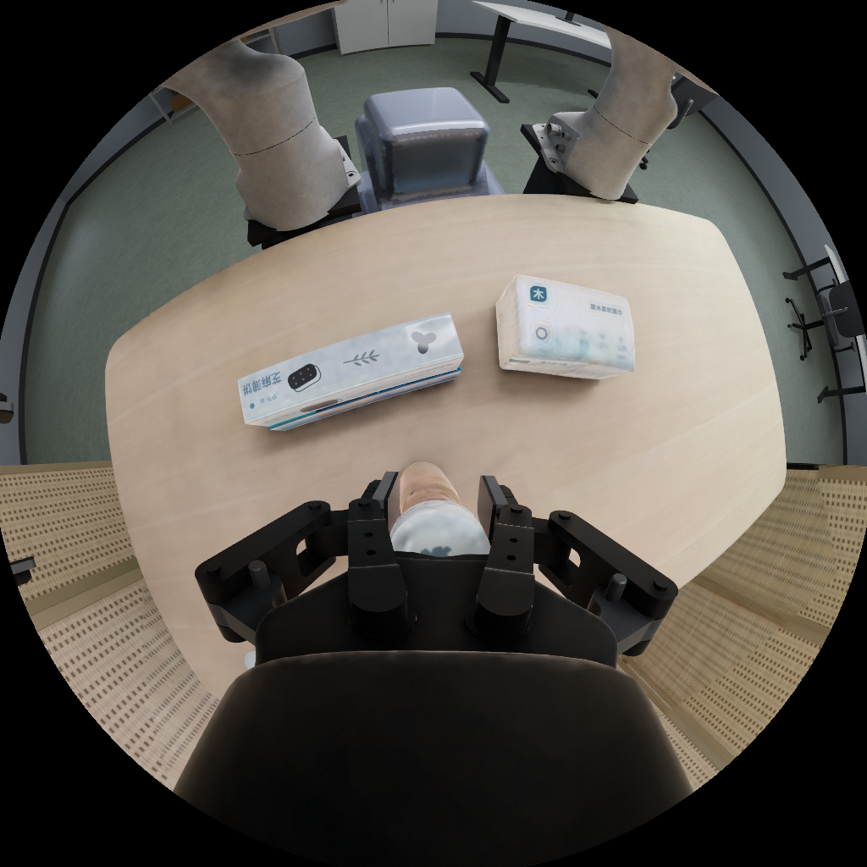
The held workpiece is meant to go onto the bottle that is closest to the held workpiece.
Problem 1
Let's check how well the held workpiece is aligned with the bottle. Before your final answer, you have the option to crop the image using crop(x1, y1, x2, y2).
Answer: crop(360, 450, 530, 620)
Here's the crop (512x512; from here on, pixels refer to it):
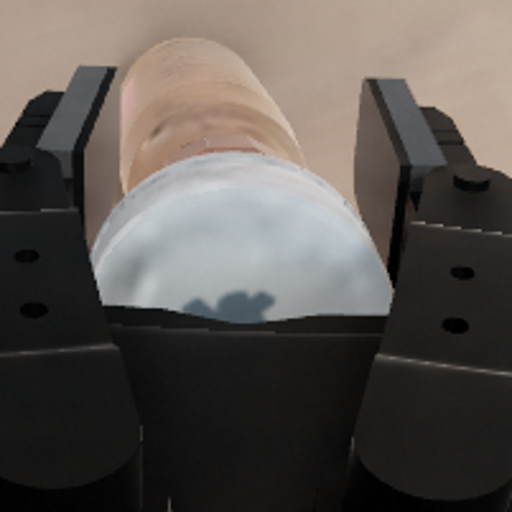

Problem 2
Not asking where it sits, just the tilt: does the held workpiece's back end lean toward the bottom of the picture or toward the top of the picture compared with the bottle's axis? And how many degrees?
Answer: 1.7 degrees up

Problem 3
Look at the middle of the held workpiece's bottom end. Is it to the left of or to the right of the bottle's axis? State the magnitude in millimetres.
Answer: 3.8 mm left

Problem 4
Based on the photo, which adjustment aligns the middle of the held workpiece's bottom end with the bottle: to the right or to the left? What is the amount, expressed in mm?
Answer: 3.8 mm right

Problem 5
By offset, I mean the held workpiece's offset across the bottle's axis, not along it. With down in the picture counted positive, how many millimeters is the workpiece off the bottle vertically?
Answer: -8.3 mm

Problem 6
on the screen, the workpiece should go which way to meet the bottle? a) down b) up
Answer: a

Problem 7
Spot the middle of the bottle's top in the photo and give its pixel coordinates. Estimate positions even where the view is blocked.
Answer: [230, 226]

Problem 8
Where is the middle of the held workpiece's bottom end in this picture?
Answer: [233, 293]

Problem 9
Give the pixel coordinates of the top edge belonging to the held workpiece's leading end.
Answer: [233, 150]

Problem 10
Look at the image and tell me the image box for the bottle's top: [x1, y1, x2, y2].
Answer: [147, 146, 312, 303]

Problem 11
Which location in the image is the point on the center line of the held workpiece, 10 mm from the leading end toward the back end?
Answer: [235, 317]

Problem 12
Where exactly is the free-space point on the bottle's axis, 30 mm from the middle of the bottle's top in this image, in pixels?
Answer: [241, 271]

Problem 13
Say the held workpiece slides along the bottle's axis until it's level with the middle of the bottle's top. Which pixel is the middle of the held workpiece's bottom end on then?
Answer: [211, 188]
